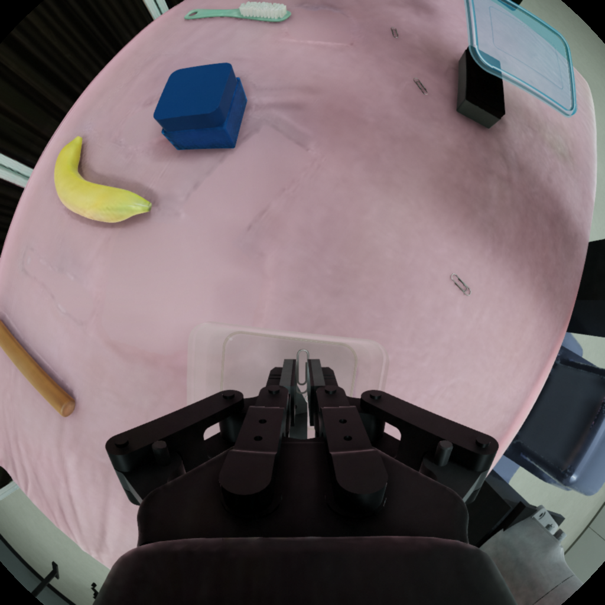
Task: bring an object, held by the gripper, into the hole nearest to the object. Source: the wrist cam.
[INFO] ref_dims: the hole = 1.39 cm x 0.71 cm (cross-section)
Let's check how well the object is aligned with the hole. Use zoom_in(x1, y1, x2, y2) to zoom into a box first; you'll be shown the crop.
zoom_in(250, 320, 360, 430)
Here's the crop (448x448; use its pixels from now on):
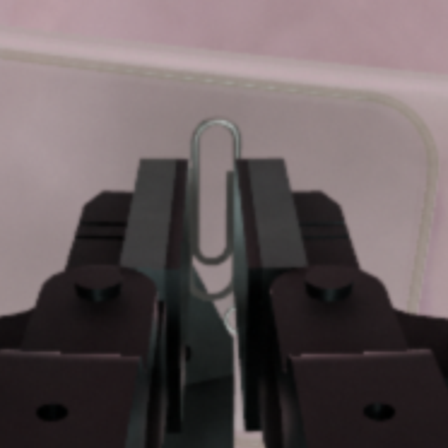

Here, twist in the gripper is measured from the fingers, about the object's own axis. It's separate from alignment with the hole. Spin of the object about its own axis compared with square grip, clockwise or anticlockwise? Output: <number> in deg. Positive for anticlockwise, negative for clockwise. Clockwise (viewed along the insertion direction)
+7

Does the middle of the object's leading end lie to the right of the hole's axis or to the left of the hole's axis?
right

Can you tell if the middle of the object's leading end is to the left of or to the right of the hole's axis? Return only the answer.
right

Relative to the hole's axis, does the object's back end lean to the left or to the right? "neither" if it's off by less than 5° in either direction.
neither

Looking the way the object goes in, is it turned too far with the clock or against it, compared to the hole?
Against it

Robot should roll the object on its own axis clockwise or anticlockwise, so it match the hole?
clockwise

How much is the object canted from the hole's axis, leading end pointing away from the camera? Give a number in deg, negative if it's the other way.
+7
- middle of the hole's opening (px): x=144, y=352
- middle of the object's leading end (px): x=212, y=300
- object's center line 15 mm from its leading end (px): x=212, y=207
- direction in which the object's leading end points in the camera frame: [0.00, 0.99, 0.15]
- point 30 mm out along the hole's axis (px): x=143, y=158
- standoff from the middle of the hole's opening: 8 mm
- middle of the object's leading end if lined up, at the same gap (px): x=143, y=300
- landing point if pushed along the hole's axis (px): x=211, y=352
